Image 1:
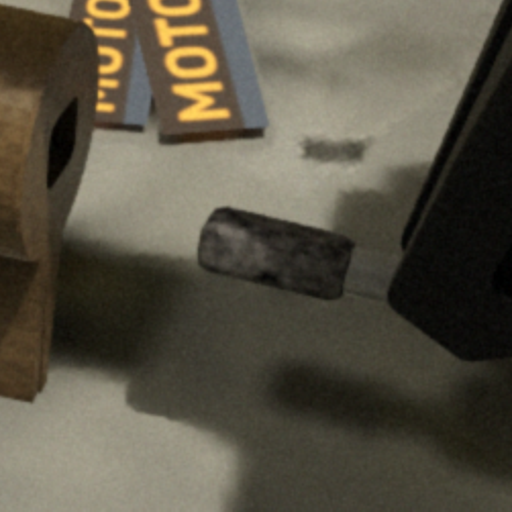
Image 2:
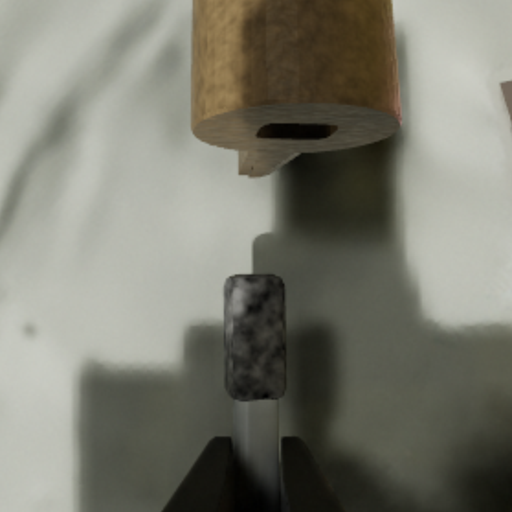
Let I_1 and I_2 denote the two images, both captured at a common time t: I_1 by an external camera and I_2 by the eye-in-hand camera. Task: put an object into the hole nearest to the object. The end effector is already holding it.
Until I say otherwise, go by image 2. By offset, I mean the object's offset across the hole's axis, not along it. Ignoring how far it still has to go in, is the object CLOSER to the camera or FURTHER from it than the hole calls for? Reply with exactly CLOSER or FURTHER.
FURTHER
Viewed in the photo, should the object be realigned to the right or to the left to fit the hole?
Right
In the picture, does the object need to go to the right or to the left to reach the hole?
It needs to go to the right.
